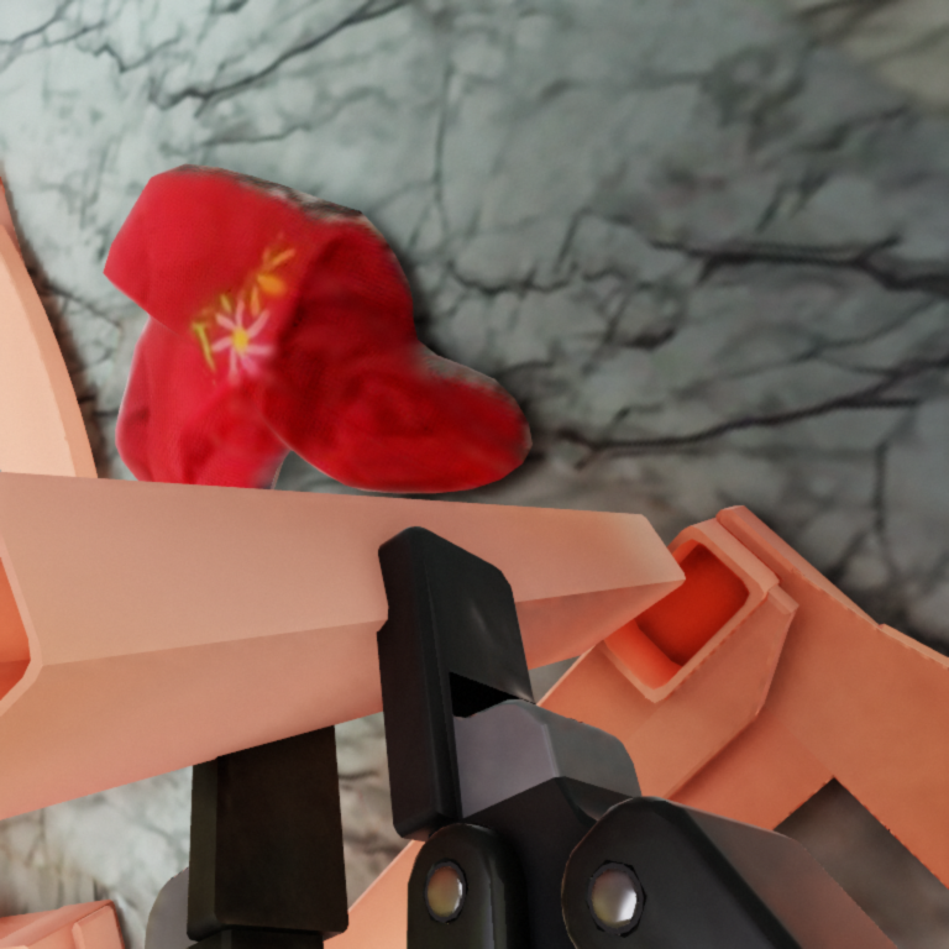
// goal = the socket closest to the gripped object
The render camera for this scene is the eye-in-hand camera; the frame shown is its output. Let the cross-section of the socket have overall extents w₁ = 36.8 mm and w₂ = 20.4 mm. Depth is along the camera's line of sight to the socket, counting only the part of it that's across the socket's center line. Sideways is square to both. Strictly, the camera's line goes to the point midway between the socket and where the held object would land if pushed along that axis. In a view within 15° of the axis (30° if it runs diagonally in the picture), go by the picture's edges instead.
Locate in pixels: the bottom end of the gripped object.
[607, 586]

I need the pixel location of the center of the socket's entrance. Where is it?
[672, 615]

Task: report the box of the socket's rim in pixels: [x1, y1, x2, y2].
[603, 540, 749, 688]

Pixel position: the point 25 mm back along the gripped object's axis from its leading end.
[563, 592]

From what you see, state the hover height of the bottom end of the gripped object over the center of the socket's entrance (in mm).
3.6

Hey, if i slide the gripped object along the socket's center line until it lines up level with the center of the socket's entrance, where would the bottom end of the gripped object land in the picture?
[612, 584]

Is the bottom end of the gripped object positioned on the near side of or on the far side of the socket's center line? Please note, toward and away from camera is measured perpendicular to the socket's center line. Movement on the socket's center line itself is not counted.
far side

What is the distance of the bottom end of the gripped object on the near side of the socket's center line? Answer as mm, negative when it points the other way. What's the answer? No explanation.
-9.8

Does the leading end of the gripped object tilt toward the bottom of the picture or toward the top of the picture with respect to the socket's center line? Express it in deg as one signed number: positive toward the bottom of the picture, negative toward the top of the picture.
6

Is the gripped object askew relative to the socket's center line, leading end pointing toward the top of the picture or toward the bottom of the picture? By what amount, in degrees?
6° down

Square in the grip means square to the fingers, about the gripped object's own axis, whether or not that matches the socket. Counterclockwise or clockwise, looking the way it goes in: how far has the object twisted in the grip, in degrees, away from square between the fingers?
counterclockwise, 6 degrees

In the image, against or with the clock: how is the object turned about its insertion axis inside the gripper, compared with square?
against the clock

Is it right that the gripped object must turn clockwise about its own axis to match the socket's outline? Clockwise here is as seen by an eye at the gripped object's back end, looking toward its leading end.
no
